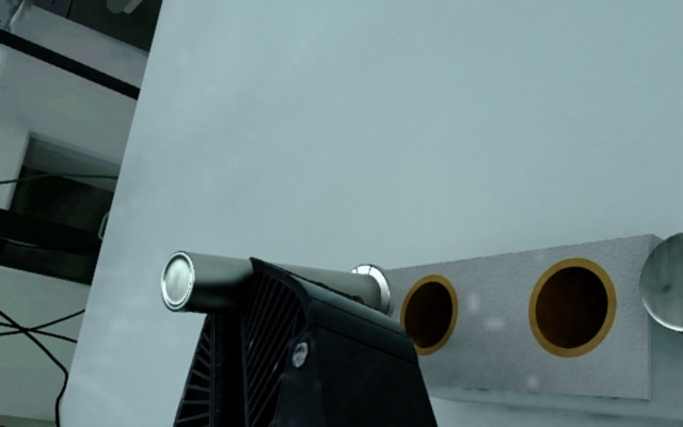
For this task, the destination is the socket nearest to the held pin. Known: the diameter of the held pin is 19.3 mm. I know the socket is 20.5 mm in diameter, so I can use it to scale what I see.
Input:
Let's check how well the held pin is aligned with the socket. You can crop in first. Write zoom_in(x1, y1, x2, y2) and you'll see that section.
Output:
zoom_in(170, 37, 560, 427)
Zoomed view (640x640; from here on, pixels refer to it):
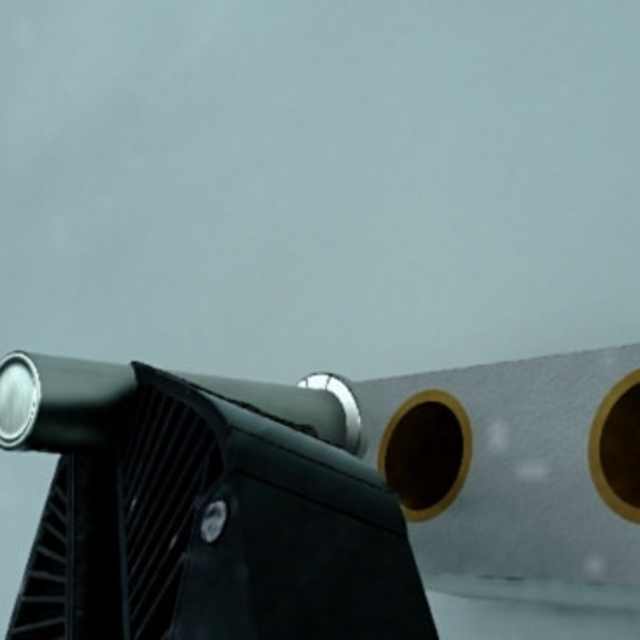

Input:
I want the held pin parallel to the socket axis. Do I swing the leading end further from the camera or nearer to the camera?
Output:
Nearer

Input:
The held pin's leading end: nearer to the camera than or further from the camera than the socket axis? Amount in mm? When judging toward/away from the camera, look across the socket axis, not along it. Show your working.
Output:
Leading end at (329, 429), socket at (422, 455)
Gap along the axis ≈ 23.0 mm
Pushed straight in, it lands at (423, 456)
Its miss has a component of 1.5 px nearer to the camera
Scale that way ≈ 3.71 px/mm
Offset = 1.5 / 3.71 = 0.4 mm
Answer: Nearer, 0.4 mm

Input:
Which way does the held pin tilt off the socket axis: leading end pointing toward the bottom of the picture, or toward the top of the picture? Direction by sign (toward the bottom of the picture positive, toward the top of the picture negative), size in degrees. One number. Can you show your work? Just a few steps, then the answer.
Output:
Leading end at (329, 429)
50 mm back along its center line: (94, 407)
If it were straight, that would be at (74, 354)
The difference has a component of 44.5 px toward the bottom of the picture
At about 6.93 px/mm, that's 44.5 / 6.93 = 6.4 mm
Its back end leans asin(6.4 / 50) = 7° that way, so its leading end points toward the top of the picture
Answer: -7

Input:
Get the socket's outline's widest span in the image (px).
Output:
111 px

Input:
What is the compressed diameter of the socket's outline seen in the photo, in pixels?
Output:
76 px

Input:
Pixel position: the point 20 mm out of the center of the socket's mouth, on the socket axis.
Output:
(341, 431)

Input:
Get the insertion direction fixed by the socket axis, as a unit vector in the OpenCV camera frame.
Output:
[0.78, 0.29, 0.55]

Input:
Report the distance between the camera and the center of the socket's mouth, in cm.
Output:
21.0 cm

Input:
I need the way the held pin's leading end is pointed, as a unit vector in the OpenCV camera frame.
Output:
[0.70, 0.15, 0.70]
